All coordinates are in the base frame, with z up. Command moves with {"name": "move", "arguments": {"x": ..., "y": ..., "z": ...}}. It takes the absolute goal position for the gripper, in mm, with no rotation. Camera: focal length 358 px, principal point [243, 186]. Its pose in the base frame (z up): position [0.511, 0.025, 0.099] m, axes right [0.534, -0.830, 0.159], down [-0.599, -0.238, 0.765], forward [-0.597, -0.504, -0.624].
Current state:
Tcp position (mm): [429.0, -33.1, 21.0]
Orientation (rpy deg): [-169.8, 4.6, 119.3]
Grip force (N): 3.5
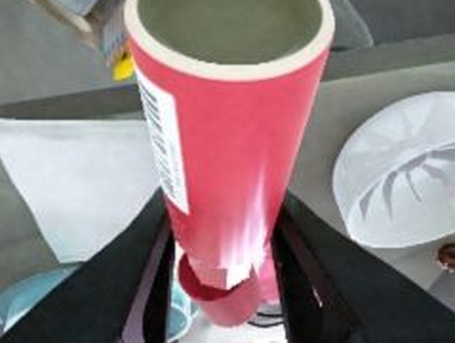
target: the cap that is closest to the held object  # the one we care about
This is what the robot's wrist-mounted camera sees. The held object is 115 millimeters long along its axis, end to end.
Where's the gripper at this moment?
[429.0, -33.1, 21.0]
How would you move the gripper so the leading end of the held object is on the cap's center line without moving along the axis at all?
{"name": "move", "arguments": {"x": 425.1, "y": -29.3, "z": 19.9}}
